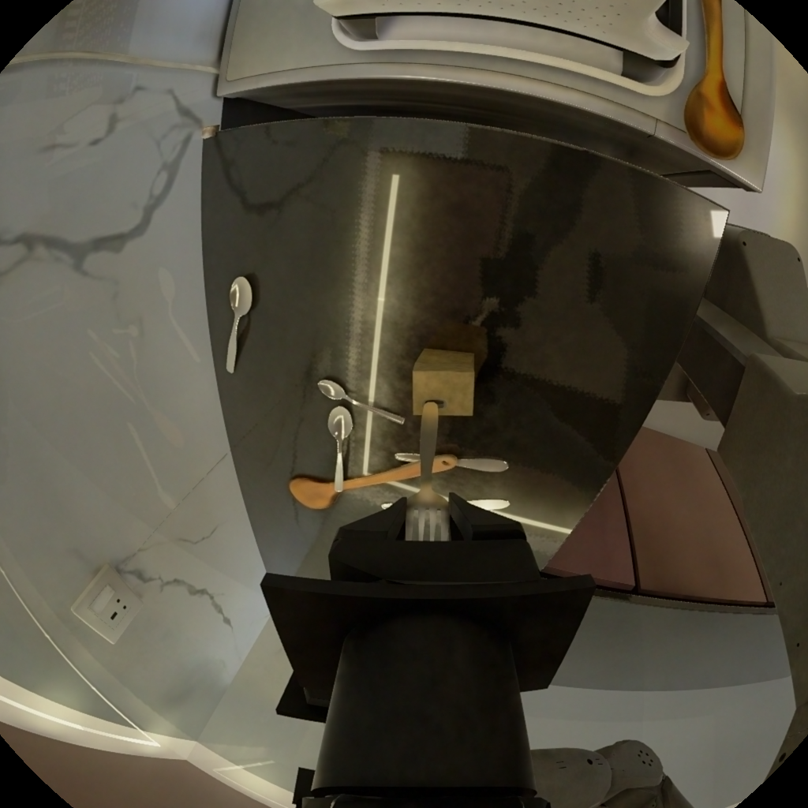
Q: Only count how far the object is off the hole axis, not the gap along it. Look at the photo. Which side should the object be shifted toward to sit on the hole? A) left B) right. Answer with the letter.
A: B

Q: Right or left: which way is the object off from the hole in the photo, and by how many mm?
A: Left, 3.1 mm

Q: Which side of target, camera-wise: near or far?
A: Near.

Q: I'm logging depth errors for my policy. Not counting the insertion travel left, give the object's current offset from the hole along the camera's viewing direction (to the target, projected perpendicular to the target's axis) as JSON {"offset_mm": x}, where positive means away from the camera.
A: {"offset_mm": -3.1}

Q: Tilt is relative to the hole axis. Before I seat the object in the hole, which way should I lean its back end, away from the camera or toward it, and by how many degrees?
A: Toward the camera, by 13 degrees.
